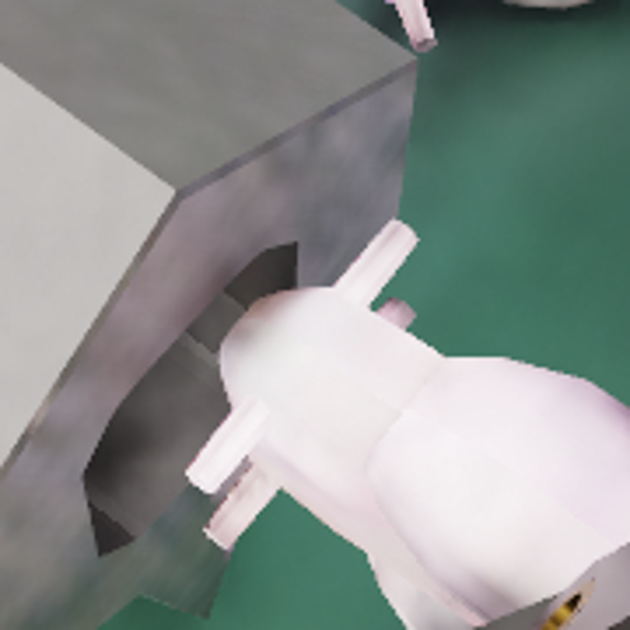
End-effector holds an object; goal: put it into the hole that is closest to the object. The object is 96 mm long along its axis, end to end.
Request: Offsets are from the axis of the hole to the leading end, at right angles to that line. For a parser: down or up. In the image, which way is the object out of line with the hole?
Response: up
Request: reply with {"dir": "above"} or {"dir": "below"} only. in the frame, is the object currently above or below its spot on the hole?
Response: {"dir": "above"}
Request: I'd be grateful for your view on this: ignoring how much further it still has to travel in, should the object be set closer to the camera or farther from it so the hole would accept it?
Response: farther
